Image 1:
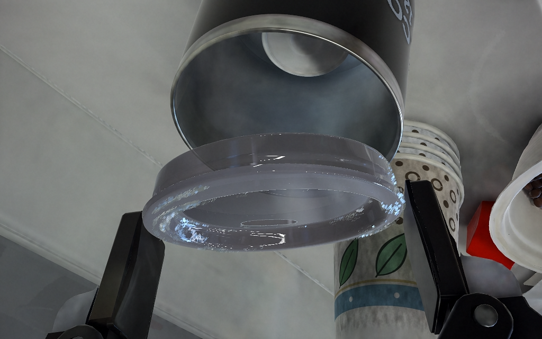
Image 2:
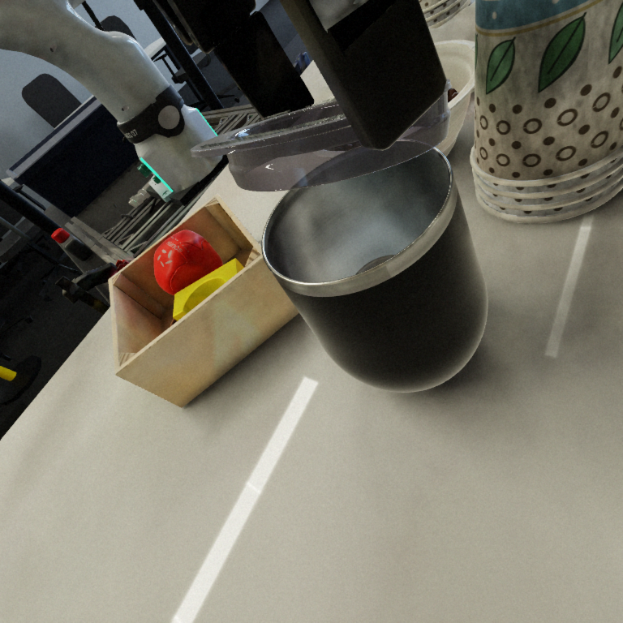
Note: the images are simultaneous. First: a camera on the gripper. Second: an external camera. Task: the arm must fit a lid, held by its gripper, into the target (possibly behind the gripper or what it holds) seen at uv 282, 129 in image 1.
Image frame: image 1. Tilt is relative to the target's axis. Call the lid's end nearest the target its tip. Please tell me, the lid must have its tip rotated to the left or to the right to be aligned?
To the right.
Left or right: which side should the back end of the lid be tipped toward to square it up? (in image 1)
Left
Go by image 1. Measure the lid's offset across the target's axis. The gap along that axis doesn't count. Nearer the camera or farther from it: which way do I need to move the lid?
Nearer the camera.
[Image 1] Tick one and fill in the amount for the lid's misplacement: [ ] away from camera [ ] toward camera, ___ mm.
Away from camera, 4.0 mm
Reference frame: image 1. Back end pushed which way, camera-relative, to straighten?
Toward the camera.
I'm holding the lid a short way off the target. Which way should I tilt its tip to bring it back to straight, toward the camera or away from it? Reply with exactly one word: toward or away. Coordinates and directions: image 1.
away
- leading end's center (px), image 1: (273, 181)
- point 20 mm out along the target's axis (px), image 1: (273, 175)
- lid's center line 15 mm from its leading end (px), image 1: (276, 226)
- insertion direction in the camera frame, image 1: [0.17, -0.77, 0.62]
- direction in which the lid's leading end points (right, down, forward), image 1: [-0.06, -0.93, 0.36]
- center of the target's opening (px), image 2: (346, 205)
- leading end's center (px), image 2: (335, 156)
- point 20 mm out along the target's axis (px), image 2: (325, 161)
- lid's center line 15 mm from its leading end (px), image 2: (327, 108)
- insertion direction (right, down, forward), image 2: [0.44, 0.55, 0.71]
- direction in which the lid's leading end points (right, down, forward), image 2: [0.22, 0.81, 0.54]
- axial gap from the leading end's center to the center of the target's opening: 19.4 mm
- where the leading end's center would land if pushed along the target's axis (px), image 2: (355, 199)
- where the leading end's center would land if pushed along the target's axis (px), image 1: (282, 137)
